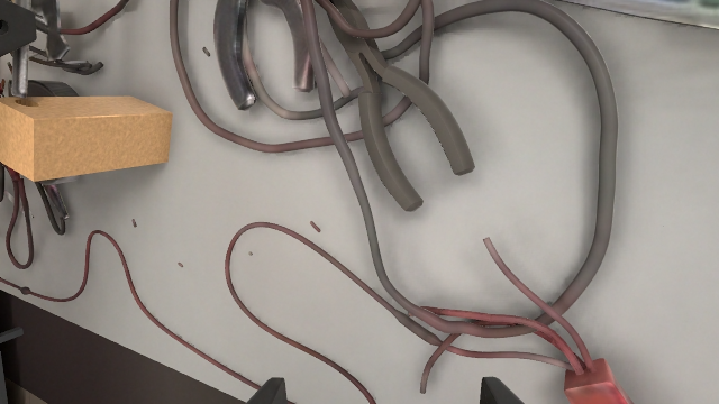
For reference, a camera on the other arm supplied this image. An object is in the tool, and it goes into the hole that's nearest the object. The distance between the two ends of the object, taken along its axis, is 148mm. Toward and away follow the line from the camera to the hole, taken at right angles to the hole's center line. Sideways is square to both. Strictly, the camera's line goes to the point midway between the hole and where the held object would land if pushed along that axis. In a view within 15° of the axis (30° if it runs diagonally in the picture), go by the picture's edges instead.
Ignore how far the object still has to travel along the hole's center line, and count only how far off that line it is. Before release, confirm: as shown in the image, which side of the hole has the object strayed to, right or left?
Left
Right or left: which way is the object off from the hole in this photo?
It's off to the left.
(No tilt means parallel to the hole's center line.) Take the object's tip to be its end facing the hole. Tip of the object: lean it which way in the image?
Right
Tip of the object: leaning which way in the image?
Left
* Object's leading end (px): [19, 98]
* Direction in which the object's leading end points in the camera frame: [-0.24, 0.93, 0.29]
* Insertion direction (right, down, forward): [-0.22, 0.92, 0.33]
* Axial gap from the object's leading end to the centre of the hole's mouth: 2.3 mm
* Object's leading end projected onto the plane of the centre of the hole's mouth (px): [19, 102]
